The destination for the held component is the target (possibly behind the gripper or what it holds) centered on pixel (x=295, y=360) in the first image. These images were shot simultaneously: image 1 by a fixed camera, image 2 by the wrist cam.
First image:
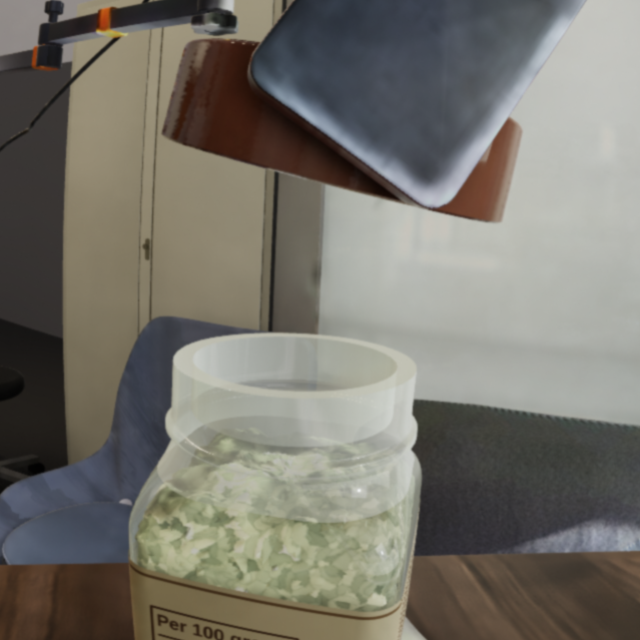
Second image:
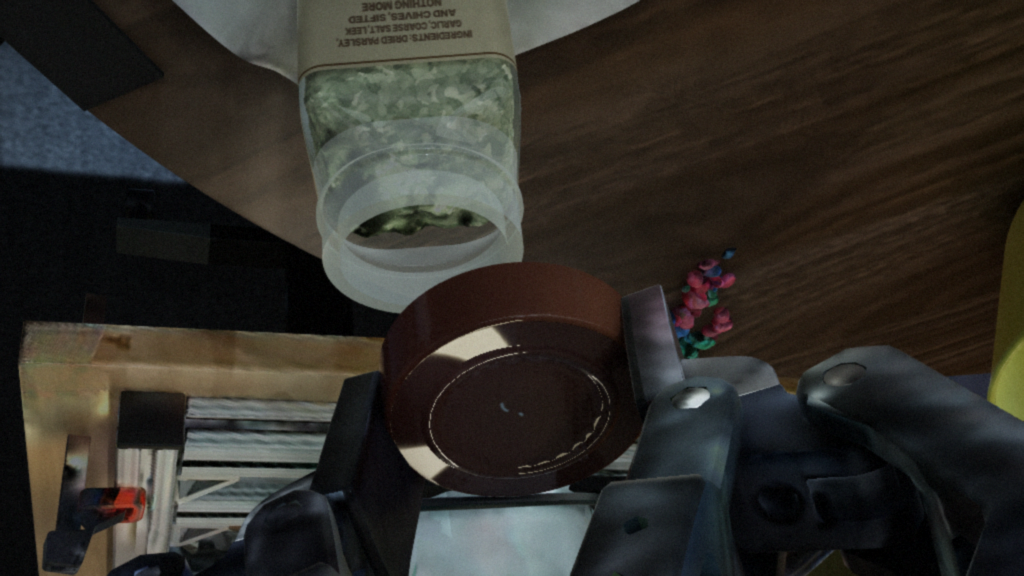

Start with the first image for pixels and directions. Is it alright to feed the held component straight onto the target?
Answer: No. Swing the held component's rear end 12° left and 4° away from the camera, pivoting on its leading end. Move the held component 4.0 mm left and 14.5 mm away from the camera. Then slide it straight on.
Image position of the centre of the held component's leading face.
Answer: [332, 177]
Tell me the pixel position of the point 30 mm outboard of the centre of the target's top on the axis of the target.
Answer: [303, 166]
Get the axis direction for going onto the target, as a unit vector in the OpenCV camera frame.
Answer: [-0.04, 1.00, 0.03]
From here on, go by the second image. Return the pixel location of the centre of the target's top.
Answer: [424, 257]
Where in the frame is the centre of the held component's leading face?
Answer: [511, 359]
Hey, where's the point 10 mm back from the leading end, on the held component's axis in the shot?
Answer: [519, 404]
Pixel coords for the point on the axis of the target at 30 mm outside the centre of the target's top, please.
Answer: [436, 397]
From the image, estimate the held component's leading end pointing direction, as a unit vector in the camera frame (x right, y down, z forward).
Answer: [-0.13, -0.68, 0.73]
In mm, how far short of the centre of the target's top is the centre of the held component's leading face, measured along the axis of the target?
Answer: 28.2 mm
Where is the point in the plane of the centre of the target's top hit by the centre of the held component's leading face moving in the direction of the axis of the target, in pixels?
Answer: [494, 228]
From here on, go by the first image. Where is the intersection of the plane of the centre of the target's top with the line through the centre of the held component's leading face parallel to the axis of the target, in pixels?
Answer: [321, 389]
